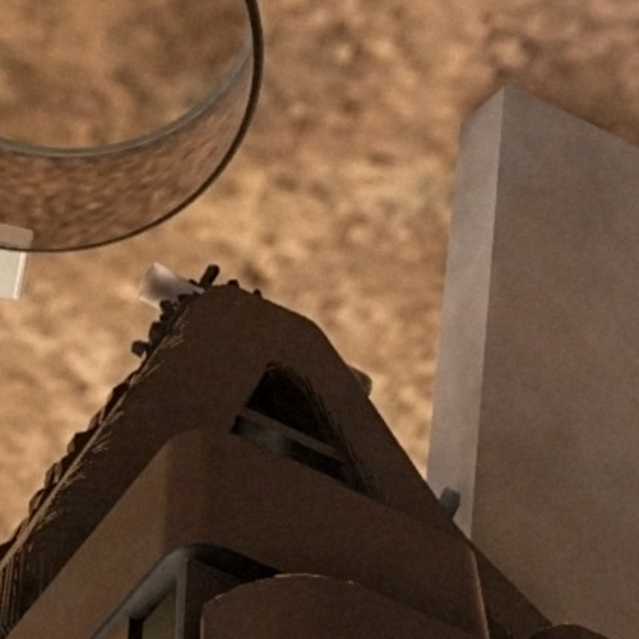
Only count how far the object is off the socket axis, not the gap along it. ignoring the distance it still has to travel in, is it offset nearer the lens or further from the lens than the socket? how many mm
further from the lens, 1.3 mm
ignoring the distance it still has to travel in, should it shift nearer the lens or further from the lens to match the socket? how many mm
nearer the lens, 1.3 mm
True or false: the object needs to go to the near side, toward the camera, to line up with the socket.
True
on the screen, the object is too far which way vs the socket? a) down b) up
b
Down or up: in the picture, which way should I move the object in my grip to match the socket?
down
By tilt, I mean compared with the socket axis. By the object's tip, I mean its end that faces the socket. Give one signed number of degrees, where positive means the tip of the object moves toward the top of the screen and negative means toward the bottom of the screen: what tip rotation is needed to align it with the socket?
5
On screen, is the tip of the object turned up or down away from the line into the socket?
down
